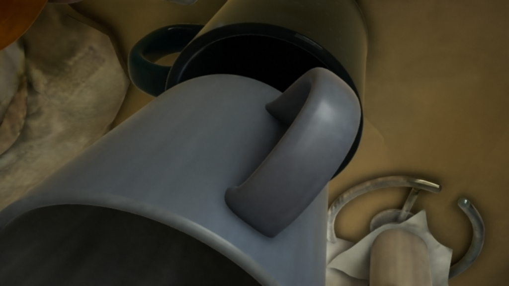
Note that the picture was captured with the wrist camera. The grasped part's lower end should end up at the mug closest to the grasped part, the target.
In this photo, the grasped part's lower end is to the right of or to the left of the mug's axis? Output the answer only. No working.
Left
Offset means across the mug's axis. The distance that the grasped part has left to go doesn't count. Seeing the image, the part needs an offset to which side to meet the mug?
The right
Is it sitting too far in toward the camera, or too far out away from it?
Too far in toward the camera
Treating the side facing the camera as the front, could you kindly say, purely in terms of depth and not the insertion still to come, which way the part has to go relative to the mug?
Toward the back
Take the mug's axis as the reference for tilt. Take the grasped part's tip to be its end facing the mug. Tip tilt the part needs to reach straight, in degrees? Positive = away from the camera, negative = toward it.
-6.6°
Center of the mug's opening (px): [258, 123]
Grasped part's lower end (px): [234, 159]
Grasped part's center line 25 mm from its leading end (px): [215, 195]
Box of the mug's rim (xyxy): [171, 35, 353, 191]
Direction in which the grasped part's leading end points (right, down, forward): [0.24, -0.50, 0.83]
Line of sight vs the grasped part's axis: 36.8°
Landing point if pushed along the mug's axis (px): [252, 118]
